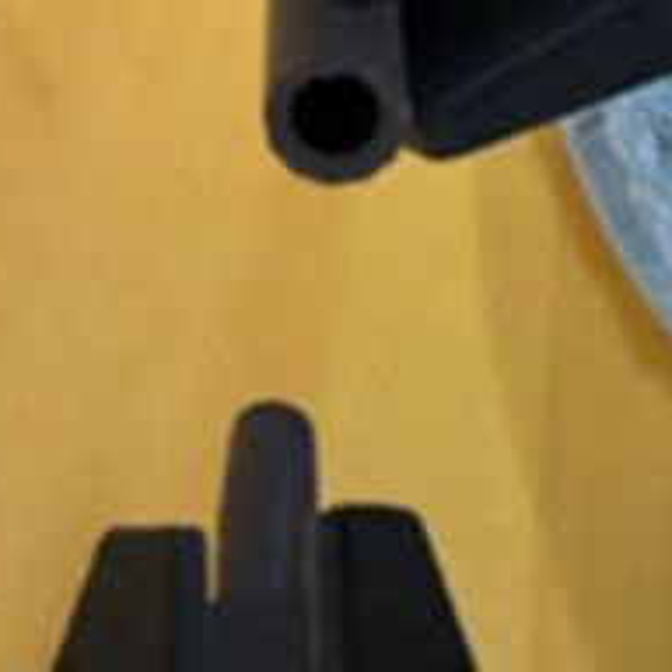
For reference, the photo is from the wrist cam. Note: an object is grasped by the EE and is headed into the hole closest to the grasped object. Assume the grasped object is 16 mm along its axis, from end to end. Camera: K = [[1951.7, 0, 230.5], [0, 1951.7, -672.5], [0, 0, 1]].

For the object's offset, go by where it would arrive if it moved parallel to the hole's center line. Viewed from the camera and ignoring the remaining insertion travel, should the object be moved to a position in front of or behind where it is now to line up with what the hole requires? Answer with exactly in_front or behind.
in_front

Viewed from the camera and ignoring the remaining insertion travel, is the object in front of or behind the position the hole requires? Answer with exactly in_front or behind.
behind

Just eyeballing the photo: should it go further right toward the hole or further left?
It should go further right.

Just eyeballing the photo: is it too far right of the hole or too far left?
It's too far left.
